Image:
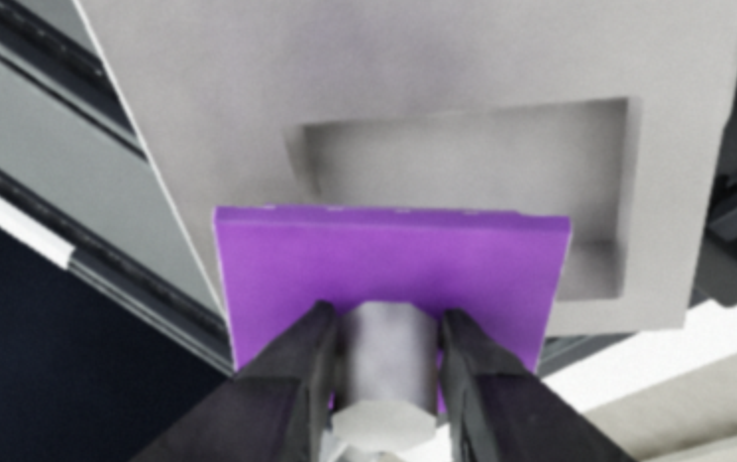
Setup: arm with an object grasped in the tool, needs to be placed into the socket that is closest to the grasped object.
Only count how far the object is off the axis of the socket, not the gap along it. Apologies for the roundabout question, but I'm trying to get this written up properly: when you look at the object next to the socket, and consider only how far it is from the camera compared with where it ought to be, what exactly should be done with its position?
Move it farther from the camera

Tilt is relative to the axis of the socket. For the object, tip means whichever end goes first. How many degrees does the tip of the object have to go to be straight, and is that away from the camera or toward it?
3°, toward the camera

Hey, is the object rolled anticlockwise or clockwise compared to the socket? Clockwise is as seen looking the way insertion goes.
Clockwise

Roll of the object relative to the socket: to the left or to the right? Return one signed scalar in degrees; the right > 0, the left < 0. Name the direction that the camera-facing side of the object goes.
9

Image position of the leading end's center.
(387, 282)

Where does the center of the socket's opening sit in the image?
(468, 220)

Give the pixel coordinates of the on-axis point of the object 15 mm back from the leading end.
(386, 357)

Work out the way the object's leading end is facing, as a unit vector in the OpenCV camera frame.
[0.03, -0.83, 0.55]

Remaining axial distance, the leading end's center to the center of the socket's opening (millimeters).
16.2 mm

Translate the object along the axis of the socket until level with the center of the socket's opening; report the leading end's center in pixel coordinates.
(388, 205)

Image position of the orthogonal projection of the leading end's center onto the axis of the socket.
(470, 297)

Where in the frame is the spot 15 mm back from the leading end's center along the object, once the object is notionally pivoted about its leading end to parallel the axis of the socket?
(386, 359)

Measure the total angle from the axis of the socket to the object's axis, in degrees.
3
